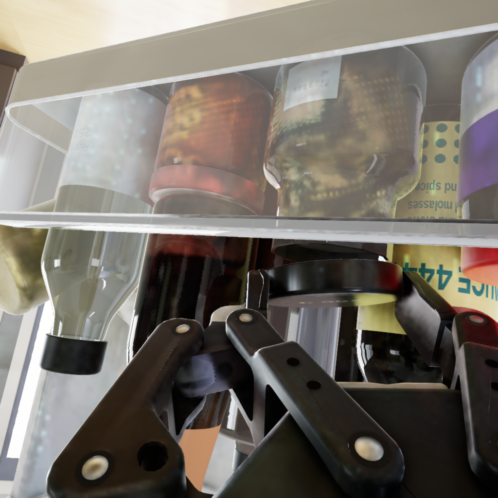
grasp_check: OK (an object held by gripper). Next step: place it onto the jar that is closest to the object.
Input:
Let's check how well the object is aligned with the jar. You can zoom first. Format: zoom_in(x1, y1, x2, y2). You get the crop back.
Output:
zoom_in(240, 200, 460, 420)
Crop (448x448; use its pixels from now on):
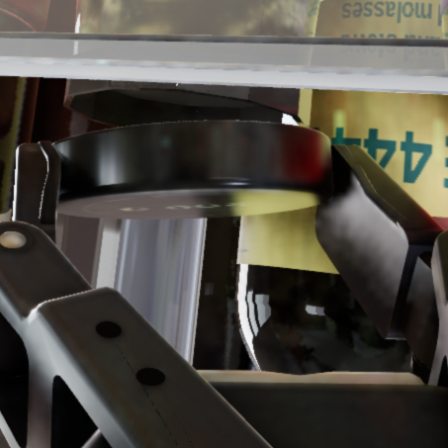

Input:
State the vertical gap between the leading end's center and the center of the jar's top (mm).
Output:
7 mm

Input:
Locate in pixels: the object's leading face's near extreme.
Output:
[184, 120]

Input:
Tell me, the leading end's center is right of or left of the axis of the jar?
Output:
Right

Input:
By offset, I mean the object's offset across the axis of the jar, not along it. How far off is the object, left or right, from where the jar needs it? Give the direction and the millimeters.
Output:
1 mm right

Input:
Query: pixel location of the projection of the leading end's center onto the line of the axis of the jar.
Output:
[177, 152]

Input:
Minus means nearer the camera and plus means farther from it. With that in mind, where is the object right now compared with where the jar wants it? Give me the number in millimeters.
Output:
-4 mm

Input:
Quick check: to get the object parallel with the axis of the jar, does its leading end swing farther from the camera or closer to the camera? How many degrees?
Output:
Closer, 1°

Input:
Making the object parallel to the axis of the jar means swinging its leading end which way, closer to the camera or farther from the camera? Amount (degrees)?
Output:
Closer, 1°

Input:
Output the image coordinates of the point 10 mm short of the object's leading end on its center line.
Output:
[183, 197]

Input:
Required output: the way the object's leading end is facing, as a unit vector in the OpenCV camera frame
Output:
[-0.01, -0.97, 0.24]

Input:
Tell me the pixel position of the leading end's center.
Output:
[180, 149]

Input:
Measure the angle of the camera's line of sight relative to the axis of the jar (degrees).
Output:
79°

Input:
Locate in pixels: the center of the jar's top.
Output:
[181, 118]

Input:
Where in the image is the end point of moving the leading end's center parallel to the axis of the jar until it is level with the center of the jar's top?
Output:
[185, 115]
